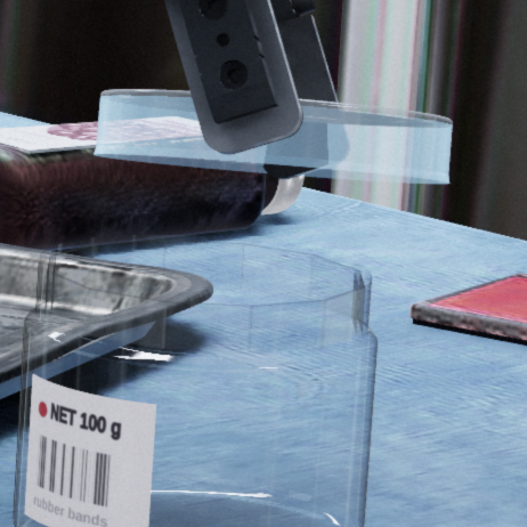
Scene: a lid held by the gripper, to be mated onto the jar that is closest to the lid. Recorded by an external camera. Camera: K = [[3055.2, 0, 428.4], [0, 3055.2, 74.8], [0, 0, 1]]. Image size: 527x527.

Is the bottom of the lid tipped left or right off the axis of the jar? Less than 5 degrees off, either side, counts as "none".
none

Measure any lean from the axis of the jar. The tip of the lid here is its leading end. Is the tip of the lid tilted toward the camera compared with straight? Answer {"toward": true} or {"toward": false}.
{"toward": true}

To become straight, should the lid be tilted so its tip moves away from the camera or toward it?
It should be tilted so its tip moves away from the camera.

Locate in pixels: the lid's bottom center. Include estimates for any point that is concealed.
(272, 169)

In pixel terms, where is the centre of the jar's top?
(206, 270)

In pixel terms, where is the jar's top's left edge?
(45, 261)

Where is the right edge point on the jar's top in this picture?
(367, 279)

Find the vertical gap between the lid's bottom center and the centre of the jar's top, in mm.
25 mm

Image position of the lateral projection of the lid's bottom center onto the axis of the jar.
(213, 164)

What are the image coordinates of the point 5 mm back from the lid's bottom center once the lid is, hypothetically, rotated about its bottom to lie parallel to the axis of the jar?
(273, 148)

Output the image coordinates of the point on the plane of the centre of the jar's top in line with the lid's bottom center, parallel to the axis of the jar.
(265, 275)

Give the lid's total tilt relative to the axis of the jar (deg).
11 degrees
